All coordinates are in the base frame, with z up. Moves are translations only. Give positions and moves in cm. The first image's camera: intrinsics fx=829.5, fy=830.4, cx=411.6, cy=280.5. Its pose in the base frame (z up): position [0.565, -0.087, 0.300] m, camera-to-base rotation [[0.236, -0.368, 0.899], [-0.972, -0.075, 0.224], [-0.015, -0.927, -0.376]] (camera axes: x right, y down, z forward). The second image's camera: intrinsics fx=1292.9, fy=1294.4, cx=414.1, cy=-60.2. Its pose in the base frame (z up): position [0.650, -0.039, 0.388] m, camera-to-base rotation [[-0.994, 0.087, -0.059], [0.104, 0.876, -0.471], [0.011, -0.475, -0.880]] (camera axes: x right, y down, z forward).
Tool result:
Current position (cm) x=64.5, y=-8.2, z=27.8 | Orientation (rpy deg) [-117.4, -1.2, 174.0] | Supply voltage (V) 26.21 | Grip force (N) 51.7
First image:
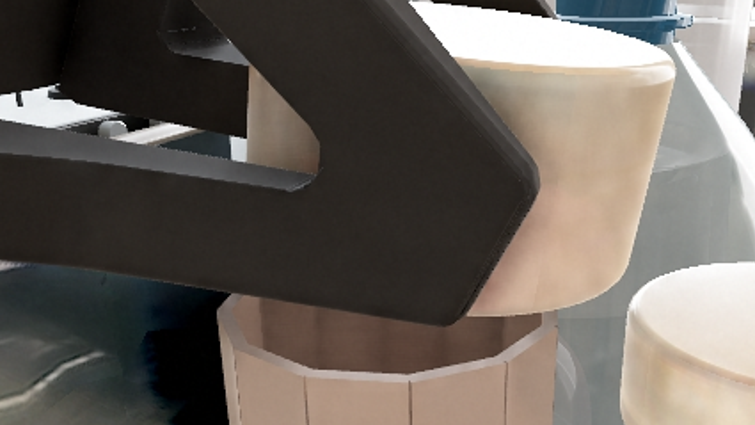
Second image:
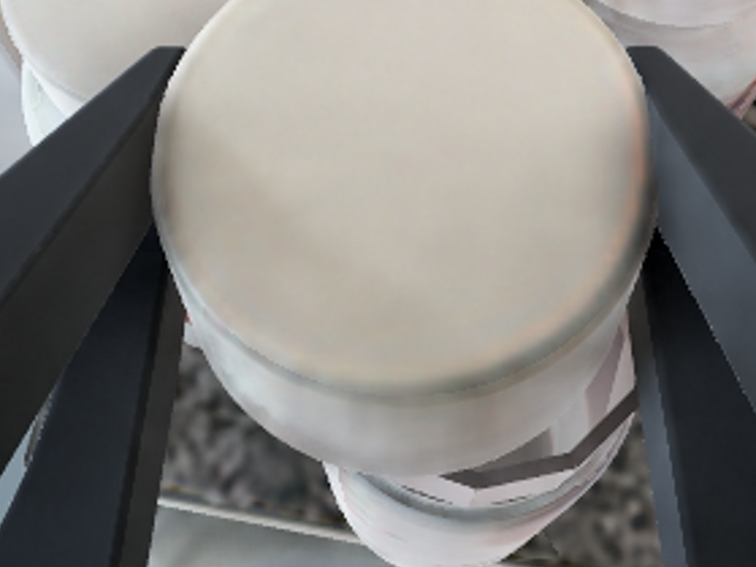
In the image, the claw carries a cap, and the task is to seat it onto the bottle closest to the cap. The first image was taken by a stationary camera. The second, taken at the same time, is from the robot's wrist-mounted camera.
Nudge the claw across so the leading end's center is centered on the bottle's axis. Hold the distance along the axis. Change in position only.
x=-0.7, y=0.3, z=0.0
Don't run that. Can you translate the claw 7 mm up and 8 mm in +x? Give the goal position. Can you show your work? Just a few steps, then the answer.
Now at x=64.5, y=-8.2, z=27.8
Move by x=0.8, y=0.0, z=0.7
x: 64.5 + 0.8 = 65.3
y: -8.2 + 0.0 = -8.2
z: 27.8 + 0.7 = 28.5
=> x=65.3, y=-8.2, z=28.5
